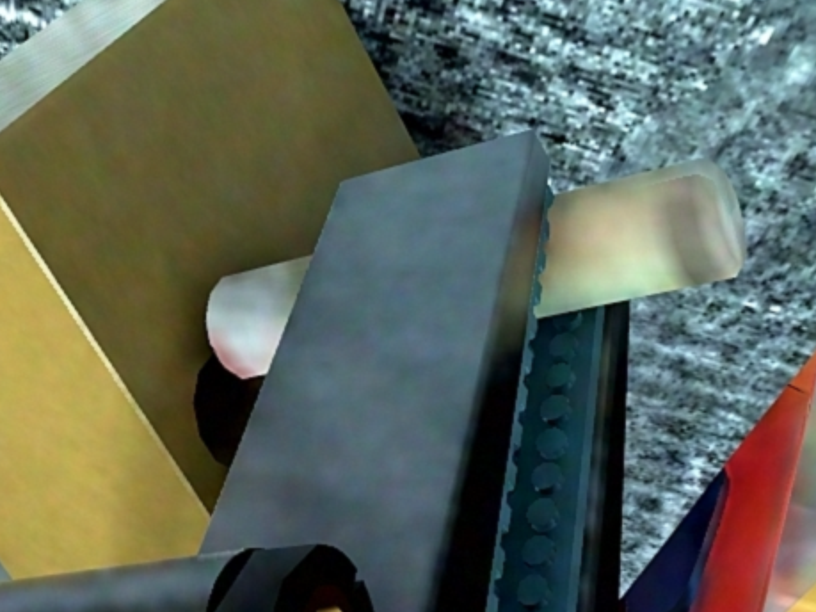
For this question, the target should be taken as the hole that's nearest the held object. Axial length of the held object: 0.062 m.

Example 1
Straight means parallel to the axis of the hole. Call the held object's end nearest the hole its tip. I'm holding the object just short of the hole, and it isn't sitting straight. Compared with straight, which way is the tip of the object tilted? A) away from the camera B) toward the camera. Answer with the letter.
B
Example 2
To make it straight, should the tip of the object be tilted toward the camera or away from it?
The tip should be tilted 5° away from the camera.
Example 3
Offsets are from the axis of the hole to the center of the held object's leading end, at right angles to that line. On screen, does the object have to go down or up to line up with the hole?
Down
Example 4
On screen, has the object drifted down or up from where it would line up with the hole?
Up
